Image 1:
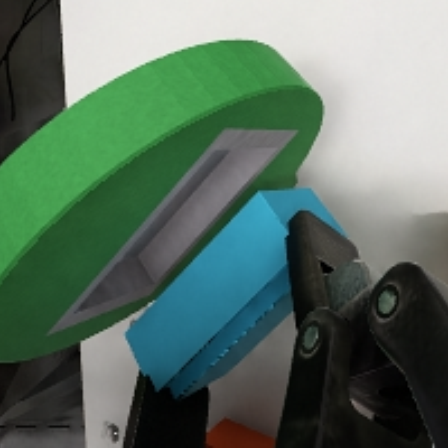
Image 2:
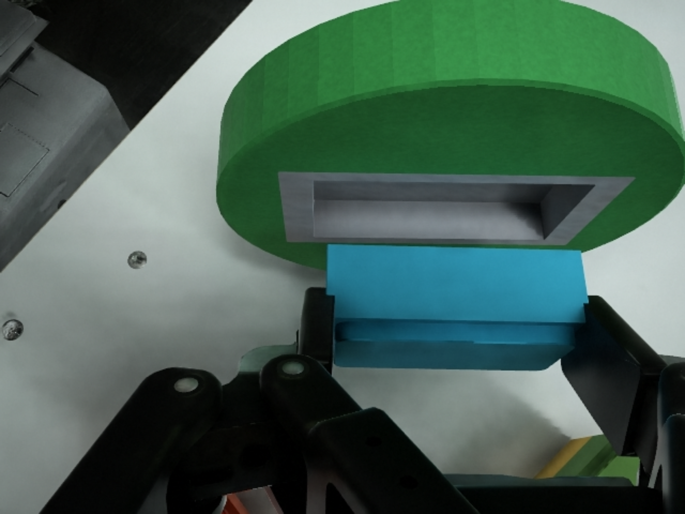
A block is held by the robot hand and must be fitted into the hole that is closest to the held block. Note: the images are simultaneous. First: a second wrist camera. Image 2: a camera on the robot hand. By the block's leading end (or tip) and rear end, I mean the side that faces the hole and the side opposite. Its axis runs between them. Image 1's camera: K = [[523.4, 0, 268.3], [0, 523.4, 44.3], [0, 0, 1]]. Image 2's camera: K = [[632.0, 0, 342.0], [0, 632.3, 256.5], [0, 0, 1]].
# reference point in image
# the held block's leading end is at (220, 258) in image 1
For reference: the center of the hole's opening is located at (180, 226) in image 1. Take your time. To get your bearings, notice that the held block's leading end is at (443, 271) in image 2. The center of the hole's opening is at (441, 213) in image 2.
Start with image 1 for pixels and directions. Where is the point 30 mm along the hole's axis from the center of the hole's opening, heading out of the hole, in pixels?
(237, 310)
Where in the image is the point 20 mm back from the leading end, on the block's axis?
(256, 316)
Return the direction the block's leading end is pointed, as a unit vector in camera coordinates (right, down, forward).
[-0.57, -0.65, 0.51]
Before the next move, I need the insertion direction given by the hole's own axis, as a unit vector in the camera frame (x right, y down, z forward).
[-0.62, -0.65, 0.45]
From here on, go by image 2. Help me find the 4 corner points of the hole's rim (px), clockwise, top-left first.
(312, 180), (596, 184), (544, 239), (313, 237)
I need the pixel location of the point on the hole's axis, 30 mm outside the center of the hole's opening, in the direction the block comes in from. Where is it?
(447, 321)
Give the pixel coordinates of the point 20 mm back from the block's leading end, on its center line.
(447, 342)
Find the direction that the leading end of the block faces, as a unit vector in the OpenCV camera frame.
[0.01, -0.91, 0.41]
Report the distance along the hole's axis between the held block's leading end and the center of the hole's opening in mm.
14.3 mm
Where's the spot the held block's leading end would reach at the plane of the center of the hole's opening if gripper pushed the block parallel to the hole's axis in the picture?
(440, 222)
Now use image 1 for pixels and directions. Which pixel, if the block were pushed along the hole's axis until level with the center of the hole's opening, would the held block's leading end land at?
(195, 221)
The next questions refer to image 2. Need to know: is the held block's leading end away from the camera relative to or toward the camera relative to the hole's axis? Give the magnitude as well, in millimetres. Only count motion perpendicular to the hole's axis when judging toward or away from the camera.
Away, 6.6 mm
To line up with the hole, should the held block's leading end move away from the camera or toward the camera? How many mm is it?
Toward, 6.6 mm
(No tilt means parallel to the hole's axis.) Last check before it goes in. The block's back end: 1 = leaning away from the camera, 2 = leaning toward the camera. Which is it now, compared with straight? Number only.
2
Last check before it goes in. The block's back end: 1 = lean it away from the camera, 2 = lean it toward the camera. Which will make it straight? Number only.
1
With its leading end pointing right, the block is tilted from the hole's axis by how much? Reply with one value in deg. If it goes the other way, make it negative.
0.1
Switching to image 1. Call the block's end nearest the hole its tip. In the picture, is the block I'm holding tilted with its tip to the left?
No
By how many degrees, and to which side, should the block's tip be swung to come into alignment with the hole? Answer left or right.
3.2 degrees, left
